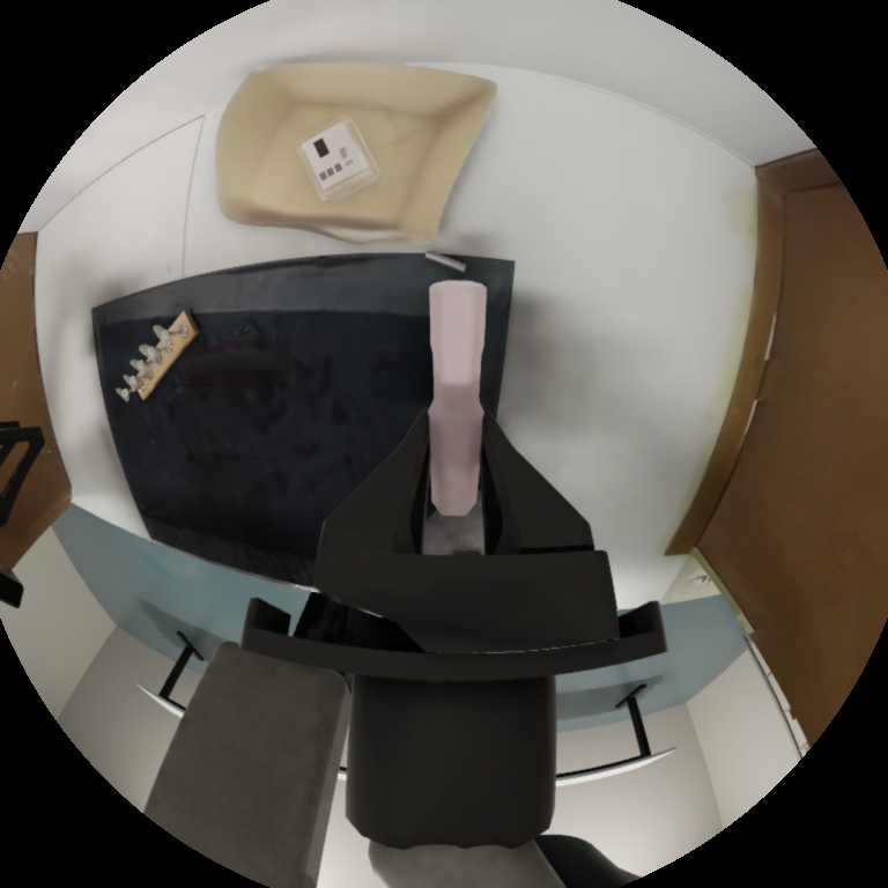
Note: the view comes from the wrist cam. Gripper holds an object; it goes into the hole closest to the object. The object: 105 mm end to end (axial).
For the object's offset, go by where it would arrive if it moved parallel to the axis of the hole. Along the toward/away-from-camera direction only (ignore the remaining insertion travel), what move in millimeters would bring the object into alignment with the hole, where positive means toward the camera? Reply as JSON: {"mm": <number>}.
{"mm": 2}

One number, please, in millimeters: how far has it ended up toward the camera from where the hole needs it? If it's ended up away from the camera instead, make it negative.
-2 mm

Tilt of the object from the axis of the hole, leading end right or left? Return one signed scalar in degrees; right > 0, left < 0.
-2.7

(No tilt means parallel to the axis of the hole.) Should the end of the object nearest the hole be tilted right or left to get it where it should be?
right

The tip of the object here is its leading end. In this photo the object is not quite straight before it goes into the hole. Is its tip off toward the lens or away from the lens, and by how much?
Away from the lens, 12.9°

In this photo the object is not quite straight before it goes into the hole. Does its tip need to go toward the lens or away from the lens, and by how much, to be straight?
Toward the lens, 12.9°

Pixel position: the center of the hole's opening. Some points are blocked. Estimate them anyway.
[466, 564]

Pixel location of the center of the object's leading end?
[453, 502]

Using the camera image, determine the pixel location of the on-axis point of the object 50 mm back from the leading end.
[455, 419]

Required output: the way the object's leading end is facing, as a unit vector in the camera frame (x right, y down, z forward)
[0.00, 0.79, 0.61]

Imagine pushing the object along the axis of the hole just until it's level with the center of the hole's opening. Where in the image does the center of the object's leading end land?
[456, 562]

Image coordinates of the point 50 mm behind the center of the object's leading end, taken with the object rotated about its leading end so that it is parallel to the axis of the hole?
[450, 407]
